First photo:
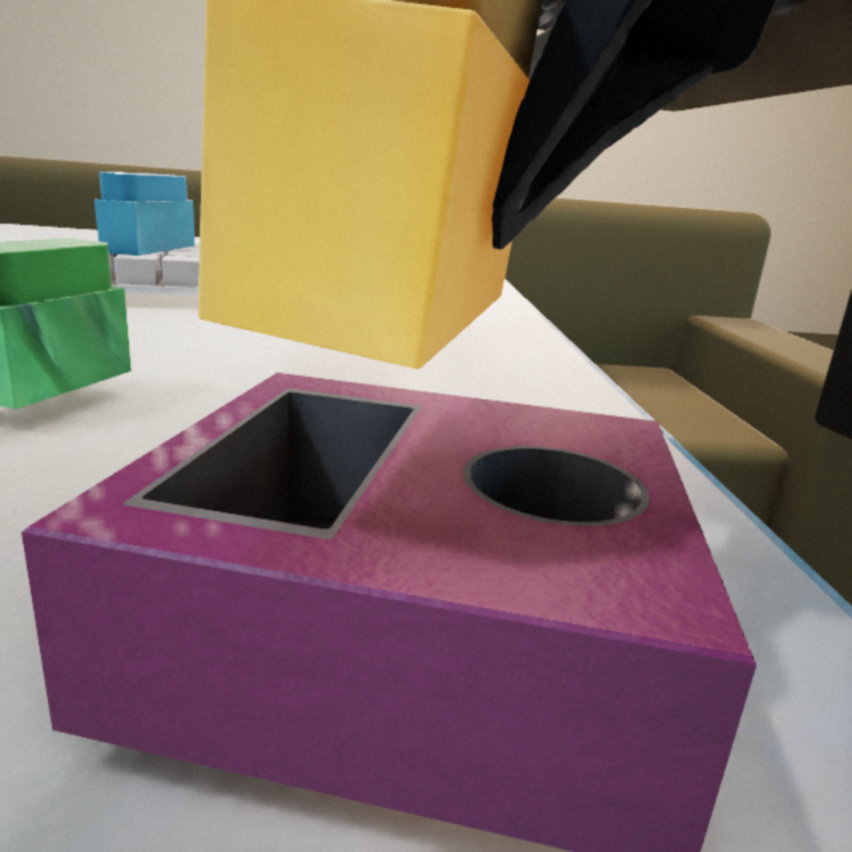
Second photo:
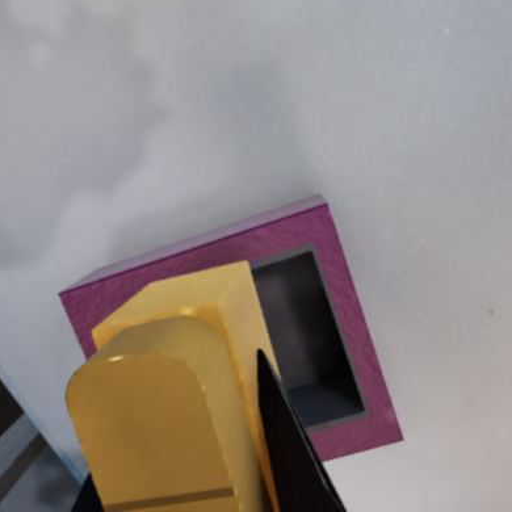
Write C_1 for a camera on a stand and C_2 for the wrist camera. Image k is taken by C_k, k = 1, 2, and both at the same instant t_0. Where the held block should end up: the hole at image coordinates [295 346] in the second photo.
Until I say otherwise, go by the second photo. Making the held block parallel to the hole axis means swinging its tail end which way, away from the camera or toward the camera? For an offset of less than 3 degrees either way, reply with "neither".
neither
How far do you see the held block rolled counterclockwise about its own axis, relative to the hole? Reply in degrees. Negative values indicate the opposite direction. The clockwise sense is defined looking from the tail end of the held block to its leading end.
-3.9
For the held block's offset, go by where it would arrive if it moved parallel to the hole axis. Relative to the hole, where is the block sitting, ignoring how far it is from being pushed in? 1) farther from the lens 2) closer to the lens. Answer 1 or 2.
2
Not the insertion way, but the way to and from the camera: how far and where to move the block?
3.8 mm farther from the camera
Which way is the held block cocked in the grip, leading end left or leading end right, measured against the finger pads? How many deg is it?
right, 0.6 degrees
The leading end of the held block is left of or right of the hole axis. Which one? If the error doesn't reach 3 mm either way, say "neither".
left
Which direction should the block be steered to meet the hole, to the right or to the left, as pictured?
It should be steered to the right.
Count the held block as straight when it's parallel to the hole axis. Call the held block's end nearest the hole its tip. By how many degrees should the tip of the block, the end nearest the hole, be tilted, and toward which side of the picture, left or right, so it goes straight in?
4.7° to the left
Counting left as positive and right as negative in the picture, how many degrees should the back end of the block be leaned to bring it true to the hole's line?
-4.7°
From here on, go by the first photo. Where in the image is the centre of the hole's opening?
(304, 444)
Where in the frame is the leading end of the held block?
(383, 305)
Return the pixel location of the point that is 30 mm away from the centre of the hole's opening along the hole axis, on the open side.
(305, 299)
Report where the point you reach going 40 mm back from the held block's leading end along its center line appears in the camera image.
(418, 35)
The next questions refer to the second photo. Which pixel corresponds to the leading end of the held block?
(226, 368)
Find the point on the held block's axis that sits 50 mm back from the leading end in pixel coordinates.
(177, 476)
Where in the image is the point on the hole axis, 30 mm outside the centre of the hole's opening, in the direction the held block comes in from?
(297, 384)
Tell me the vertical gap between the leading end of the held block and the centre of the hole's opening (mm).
32.7 mm
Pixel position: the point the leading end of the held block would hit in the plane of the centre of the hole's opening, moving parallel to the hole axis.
(236, 330)
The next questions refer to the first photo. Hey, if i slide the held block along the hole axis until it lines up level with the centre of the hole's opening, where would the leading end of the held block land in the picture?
(374, 482)
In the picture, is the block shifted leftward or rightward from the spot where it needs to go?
It's shifted rightward.
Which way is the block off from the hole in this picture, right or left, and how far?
Right, 13.8 mm
